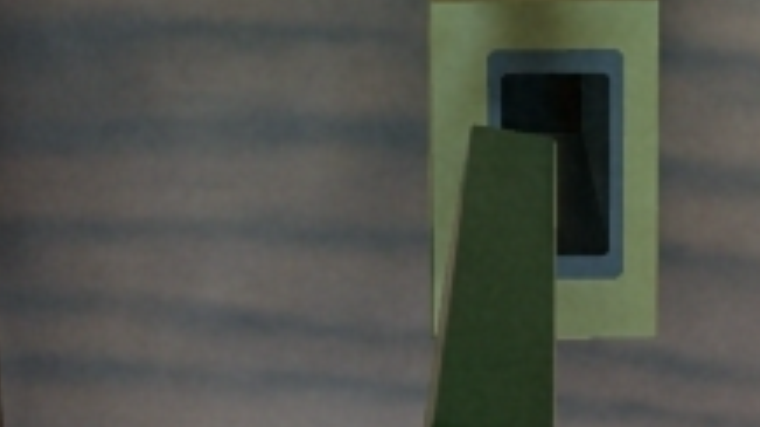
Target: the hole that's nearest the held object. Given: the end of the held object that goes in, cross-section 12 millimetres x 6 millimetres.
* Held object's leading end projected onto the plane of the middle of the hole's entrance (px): [495, 160]
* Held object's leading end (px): [500, 204]
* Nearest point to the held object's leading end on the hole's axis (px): [563, 209]
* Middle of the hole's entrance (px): [555, 165]
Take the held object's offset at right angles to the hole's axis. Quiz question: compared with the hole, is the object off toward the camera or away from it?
Toward it
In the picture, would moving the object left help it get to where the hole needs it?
No
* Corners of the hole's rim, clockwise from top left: [500, 73], [610, 72], [609, 256], [501, 257]
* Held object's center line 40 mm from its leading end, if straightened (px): [522, 419]
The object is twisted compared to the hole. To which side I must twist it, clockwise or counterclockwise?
Counterclockwise
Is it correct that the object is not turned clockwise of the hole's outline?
No
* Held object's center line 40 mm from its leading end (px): [484, 404]
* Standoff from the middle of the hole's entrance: 11 mm
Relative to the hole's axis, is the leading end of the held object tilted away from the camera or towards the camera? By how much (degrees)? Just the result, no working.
Away, 2°
